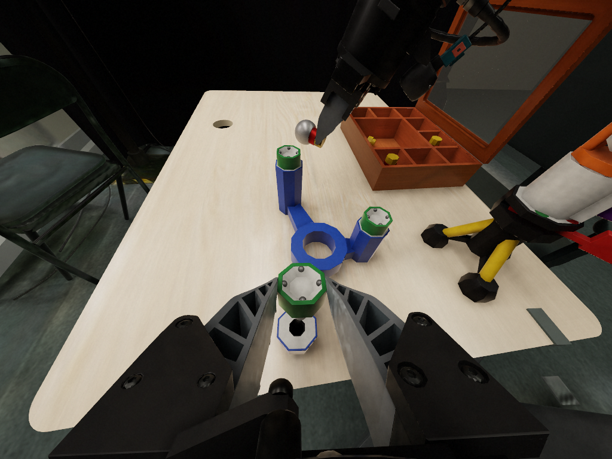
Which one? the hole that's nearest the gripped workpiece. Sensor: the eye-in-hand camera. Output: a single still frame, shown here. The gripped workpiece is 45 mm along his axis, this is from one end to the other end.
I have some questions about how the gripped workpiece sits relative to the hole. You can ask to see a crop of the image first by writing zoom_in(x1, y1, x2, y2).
zoom_in(250, 270, 350, 370)
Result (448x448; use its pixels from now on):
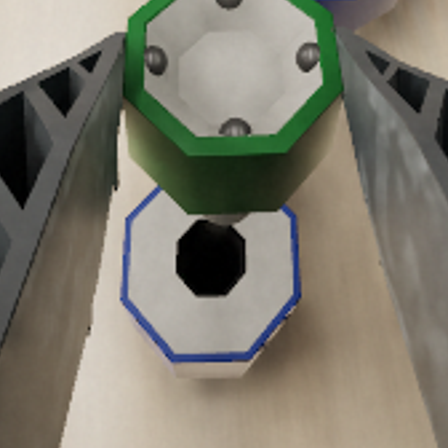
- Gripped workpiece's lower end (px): (225, 198)
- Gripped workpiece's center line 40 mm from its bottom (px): (231, 71)
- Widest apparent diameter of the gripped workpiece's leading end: 60 px
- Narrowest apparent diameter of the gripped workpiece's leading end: 59 px
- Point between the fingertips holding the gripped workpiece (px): (231, 81)
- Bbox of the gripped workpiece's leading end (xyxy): [195, 169, 254, 229]
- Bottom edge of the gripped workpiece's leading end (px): (224, 229)
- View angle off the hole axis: 9.6°
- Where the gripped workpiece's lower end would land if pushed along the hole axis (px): (220, 237)
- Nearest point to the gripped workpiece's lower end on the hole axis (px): (213, 221)

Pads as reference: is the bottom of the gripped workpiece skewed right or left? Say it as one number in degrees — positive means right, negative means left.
0.0

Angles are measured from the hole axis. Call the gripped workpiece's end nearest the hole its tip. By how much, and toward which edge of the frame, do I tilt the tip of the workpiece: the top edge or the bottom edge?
11.5° toward the top edge

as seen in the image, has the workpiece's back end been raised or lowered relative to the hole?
it's been raised.

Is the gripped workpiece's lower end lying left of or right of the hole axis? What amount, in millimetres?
Right, 1.9 mm

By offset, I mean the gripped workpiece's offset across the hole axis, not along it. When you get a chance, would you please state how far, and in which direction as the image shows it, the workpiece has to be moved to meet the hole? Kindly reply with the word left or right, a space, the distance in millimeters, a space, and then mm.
left 1.9 mm

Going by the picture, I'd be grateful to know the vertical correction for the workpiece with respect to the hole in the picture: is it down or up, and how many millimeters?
Down, 3.7 mm
